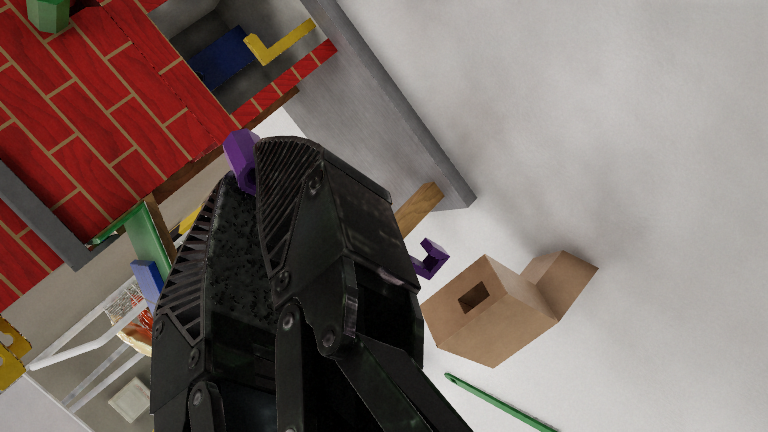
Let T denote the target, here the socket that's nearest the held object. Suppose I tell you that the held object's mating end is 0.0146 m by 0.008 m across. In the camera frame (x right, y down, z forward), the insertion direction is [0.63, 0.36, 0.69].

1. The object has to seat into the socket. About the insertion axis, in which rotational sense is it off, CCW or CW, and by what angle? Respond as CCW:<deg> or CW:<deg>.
CCW:11
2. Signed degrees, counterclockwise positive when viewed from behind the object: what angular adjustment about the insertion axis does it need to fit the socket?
-11
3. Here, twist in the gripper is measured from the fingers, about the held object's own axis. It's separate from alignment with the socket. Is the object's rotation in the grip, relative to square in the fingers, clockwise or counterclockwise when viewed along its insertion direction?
Counterclockwise
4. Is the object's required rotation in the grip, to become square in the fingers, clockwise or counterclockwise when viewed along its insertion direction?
Clockwise
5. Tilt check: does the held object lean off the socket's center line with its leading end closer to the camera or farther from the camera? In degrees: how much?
Closer, 4°
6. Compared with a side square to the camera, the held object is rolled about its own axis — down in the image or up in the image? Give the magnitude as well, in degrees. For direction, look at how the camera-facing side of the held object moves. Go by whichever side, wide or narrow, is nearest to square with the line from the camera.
Down, 17°
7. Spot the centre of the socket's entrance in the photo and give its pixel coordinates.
x=473, y=297
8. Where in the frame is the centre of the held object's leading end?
x=436, y=263
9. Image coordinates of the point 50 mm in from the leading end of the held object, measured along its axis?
x=358, y=221
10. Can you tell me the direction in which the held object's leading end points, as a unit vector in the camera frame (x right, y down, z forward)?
[0.67, 0.39, 0.63]
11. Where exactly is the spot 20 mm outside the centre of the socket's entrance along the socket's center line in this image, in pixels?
x=450, y=285
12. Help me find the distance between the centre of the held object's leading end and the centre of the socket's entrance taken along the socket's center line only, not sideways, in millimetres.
34.9 mm
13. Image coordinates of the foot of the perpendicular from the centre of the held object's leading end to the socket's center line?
x=432, y=276
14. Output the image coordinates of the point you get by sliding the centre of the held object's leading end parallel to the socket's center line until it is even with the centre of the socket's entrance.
x=476, y=285
